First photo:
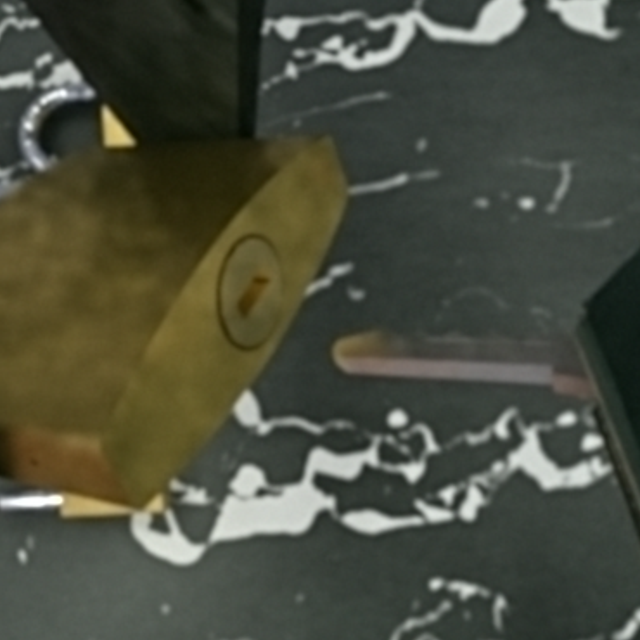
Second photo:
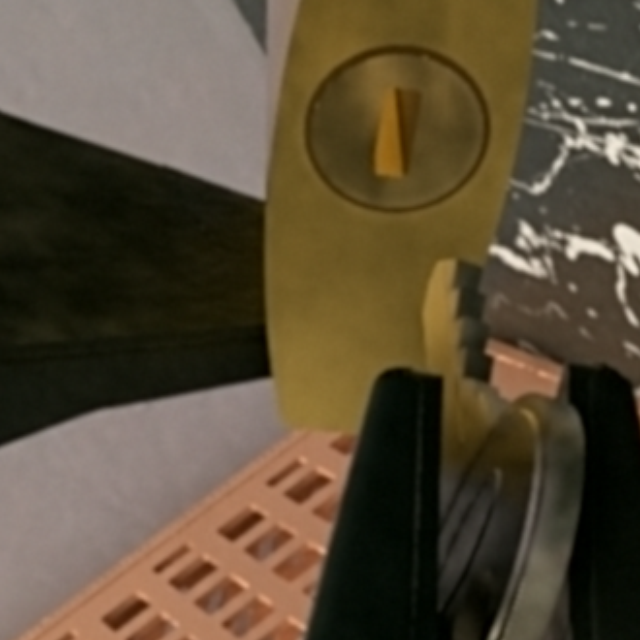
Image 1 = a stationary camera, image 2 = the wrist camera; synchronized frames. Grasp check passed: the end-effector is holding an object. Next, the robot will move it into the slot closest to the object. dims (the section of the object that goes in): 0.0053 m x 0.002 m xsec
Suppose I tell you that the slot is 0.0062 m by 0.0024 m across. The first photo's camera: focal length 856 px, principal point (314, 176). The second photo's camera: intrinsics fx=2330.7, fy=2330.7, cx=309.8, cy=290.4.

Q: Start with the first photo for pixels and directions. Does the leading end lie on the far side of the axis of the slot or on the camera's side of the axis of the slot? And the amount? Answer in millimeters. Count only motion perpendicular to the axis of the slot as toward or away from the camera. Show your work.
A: The first photo: leading end at (336, 352), slot at (253, 292)
The second photo: leading end at (446, 276), slot at (397, 132)
Let g be the gap along the axis, d the offset away from the first photo's camera, and s the offset downward in the first photo
s ≈ 5.2 mm
In the first photo it looks 8.1 mm out along the axis: 0.83 g + 0.55 d - 0.02 s = 8.1
In the second photo it looks 2.1 mm across the axis (right is positive): 0.86 d + 0.51 s = 2.1
Solving: g = 10.3 mm, d = -0.6 mm
=> camera's side, 0.6 mm
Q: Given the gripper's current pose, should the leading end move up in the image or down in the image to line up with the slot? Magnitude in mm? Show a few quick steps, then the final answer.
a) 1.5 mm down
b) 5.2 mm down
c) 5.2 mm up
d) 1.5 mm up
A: Leading end at (336, 352), slot at (253, 292)
Gap along the axis ≈ 10.4 mm
Pushed straight in, it lands at (245, 344)
Its miss has a component of 52.4 px down in the image
Scale that way ≈ 10.03 px/mm
Offset = 52.4 / 10.03 = 5.2 mm
=> c
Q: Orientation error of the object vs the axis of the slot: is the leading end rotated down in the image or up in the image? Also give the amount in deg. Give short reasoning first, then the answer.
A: Leading end at (336, 352)
20 mm back along its center line: (550, 361)
If it were straight, that would be at (549, 372)
The difference has a component of 11.2 px up in the image
At about 12.31 px/mm, that's 11.2 / 12.31 = 0.9 mm
Its back end leans asin(0.9 / 20) = 3° that way, so its leading end points down in the image
=> down, 3°
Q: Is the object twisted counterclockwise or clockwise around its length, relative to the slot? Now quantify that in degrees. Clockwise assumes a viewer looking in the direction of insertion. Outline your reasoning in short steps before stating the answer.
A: Across its leading end, its midline runs from (334, 344) to (338, 361)
Matched to the slot, that would run from (333, 345) to (339, 359)
So it's rolled about 11° clockwise
=> clockwise, 11°
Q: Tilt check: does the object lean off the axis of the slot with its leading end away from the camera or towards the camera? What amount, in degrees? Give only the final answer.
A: towards, 1°
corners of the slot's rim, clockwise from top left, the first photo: (263, 263), (270, 280), (243, 322), (235, 304)
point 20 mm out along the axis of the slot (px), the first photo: (437, 302)
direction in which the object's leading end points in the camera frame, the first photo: [-0.88, 0.06, 0.47]
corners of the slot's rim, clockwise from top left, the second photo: (386, 85), (423, 90), (408, 177), (372, 173)
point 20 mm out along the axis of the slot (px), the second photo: (413, 291)
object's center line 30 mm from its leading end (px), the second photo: (477, 555)
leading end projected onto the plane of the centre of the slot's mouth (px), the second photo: (436, 196)
